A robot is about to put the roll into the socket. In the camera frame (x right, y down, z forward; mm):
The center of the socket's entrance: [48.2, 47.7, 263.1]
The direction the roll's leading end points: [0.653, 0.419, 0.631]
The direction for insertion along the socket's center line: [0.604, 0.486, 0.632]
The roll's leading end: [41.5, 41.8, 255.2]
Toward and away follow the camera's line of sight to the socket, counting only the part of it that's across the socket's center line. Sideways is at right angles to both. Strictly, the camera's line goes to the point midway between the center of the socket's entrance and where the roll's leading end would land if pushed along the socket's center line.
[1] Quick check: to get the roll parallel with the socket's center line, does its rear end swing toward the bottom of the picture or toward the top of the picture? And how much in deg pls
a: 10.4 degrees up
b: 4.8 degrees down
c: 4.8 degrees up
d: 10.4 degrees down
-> c
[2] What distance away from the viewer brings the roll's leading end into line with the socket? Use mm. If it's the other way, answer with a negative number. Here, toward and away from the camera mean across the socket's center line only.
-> 0
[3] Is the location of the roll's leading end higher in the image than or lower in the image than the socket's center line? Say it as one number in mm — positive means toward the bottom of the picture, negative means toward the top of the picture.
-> 0
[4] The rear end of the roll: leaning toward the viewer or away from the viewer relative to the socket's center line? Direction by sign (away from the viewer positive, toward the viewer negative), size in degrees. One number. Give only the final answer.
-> +0.1
